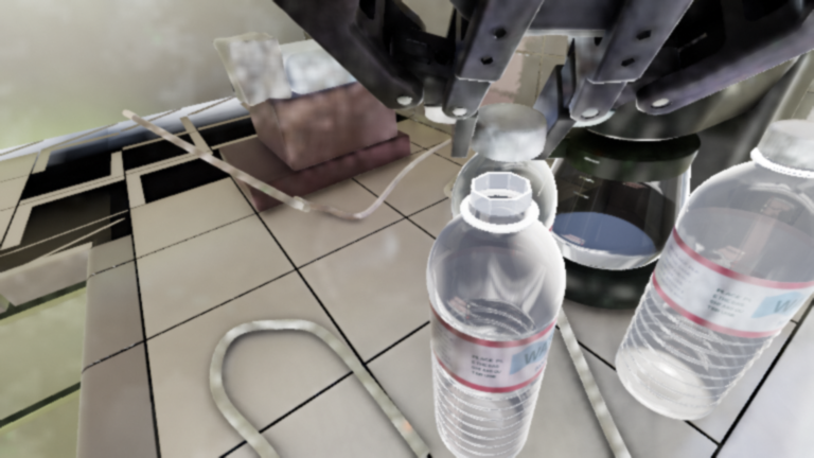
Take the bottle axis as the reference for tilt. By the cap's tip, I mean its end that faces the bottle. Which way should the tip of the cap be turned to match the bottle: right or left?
Right
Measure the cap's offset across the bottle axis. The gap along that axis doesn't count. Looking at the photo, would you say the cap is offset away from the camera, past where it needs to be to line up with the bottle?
Yes
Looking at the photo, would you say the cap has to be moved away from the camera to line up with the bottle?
No
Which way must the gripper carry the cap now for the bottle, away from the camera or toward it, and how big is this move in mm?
Toward the camera, 13 mm.
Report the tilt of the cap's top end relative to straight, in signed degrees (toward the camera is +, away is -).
+4°
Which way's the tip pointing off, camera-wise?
Away from the camera.
